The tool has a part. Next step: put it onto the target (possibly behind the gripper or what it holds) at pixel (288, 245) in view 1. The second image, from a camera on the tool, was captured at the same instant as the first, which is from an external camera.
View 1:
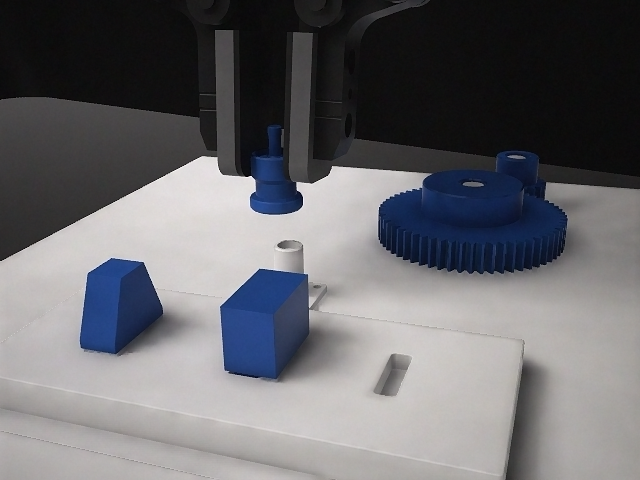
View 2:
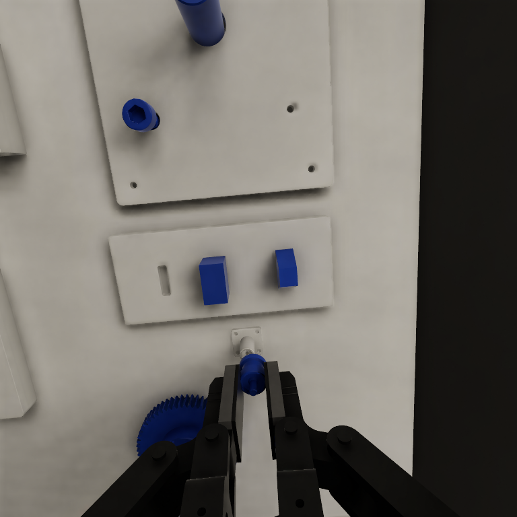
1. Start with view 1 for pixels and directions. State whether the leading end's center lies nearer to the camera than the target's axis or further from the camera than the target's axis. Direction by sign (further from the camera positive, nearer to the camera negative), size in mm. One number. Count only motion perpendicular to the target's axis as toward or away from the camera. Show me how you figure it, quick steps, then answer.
View 1: leading end at (276, 206), target at (288, 245)
View 2: leading end at (253, 365), target at (247, 355)
Let g be the gap along the axis, d the offset away from view 1's camera, and s the offset to the right in view 1
s ≈ -2.9 mm
In view 1 it looks 10.6 mm out along the axis: 0.93 g + 0.36 d = 10.6
In view 2 it looks 5.2 mm out along the axis: 0.5 g + 0.76 d + 0.41 s = 5.2
Solving: g = 10.9 mm, d = 1.2 mm
Final answer: 1.2

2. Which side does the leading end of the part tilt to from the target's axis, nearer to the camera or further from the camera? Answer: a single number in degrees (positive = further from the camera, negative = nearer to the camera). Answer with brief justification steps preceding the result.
If it were straight, the part would be seen about 72° from end-on
It's seen about 72° from end-on
Its back end leans 72 - 72 = 0°
Final answer: 0

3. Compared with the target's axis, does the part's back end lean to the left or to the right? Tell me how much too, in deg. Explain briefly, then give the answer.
Leading end at (276, 206)
20 mm back along its center line: (274, 135)
If it were straight, that would be at (273, 135)
The difference has a component of 0.9 px to the right
At about 3.77 px/mm, that's 0.9 / 3.77 = 0.2 mm
Its back end leans asin(0.2 / 20) = 1° that way, so its leading end points to the left
Final answer: 1° right
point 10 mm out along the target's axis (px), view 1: (287, 211)
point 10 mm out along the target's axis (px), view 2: (246, 365)
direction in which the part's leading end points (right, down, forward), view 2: [-0.02, -0.26, 0.97]
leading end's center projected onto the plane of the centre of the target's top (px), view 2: (252, 354)
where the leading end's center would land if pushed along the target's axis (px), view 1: (277, 243)

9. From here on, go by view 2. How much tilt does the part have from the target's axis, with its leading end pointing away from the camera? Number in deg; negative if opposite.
-1

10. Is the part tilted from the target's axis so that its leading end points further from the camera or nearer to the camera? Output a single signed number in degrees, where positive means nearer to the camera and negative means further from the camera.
1
